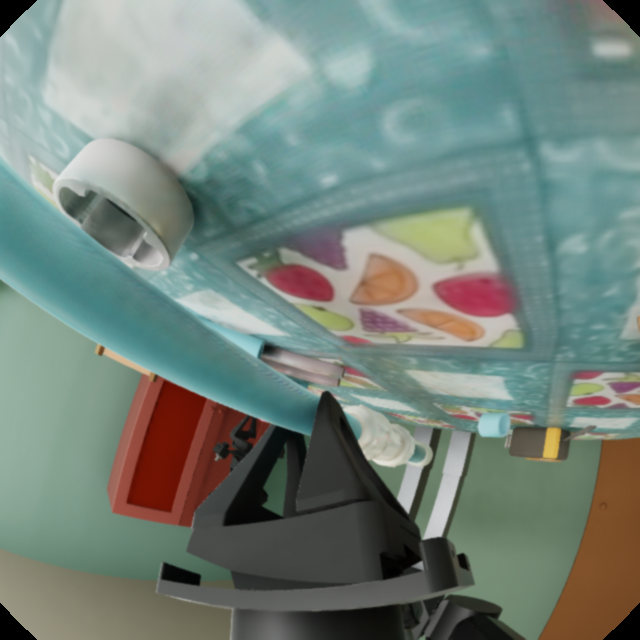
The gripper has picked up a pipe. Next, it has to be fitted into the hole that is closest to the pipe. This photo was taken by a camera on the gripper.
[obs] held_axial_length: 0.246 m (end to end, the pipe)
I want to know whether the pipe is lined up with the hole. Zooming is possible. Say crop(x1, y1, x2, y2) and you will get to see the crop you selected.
crop(260, 350, 420, 510)
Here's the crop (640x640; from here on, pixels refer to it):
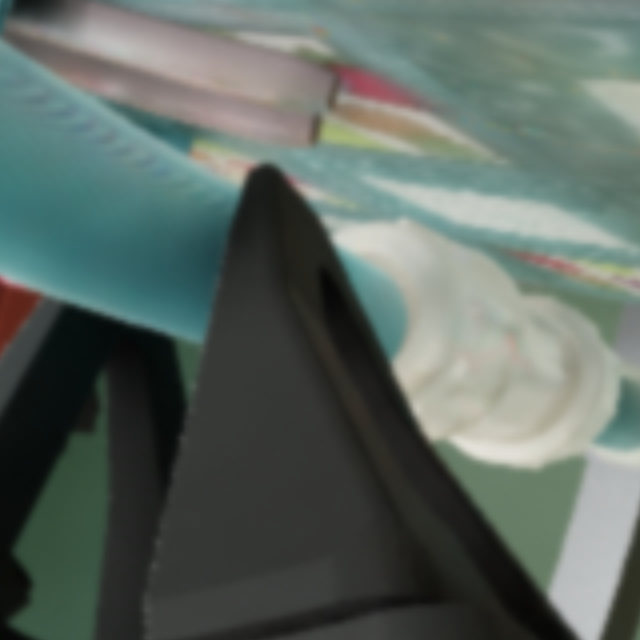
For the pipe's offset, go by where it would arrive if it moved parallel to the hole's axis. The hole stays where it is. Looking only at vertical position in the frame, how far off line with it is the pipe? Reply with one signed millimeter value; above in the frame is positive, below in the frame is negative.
-2 mm
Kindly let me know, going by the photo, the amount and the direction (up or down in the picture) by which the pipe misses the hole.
Down, 2 mm
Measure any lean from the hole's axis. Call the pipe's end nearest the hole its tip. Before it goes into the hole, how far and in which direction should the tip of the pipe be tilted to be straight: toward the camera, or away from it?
7° toward the camera
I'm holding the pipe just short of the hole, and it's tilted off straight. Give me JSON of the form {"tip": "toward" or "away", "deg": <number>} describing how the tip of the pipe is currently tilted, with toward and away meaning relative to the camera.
{"tip": "away", "deg": 7}
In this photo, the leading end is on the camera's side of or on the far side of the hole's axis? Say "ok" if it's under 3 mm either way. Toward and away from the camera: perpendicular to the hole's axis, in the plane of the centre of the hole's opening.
camera's side
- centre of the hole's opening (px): (360, 313)
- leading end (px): (350, 323)
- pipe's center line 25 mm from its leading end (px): (288, 296)
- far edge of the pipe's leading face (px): (299, 300)
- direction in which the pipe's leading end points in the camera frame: [0.45, 0.48, 0.75]
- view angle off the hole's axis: 31°
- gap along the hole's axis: 8 mm
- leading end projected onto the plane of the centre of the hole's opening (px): (373, 333)
